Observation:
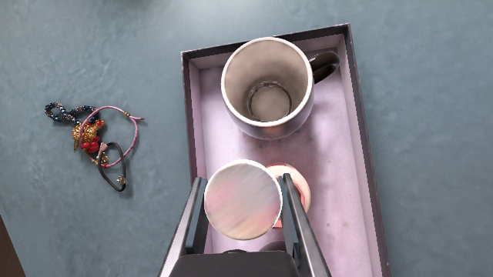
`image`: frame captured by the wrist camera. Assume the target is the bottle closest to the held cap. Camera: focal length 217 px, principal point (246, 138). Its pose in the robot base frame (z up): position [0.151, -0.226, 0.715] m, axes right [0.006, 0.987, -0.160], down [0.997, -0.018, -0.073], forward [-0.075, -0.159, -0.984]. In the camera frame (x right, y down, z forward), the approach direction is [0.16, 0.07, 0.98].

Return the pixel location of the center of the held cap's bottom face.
(243, 193)
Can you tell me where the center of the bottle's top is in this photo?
(279, 203)
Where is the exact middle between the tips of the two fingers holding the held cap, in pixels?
(243, 190)
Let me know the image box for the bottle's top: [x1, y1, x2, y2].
[253, 177, 305, 229]
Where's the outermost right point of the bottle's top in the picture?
(306, 204)
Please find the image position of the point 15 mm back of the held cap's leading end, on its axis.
(243, 199)
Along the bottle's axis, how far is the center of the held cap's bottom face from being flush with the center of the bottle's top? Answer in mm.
Unclear when looking along the axis: about 18 to 35 mm. A side view would settle it.
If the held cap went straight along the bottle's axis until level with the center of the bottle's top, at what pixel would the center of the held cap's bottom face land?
(248, 188)
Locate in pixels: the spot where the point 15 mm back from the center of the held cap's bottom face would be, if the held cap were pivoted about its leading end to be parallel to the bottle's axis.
(238, 198)
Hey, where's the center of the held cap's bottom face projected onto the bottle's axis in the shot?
(278, 210)
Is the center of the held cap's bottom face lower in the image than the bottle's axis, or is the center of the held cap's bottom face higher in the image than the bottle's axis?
Higher
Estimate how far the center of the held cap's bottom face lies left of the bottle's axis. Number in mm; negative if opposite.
20.8
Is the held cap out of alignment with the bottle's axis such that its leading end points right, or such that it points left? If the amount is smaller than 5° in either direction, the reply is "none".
Left
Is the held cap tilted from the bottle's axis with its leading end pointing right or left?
Left
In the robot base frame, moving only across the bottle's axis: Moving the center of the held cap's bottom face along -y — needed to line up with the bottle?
No
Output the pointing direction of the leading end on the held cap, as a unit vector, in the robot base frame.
[-0.02, -0.16, -0.99]
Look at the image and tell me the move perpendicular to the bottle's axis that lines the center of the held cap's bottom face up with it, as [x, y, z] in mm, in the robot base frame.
[9.6, 20.8, 0.0]
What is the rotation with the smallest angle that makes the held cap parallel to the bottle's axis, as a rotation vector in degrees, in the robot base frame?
[9, -1, 0]
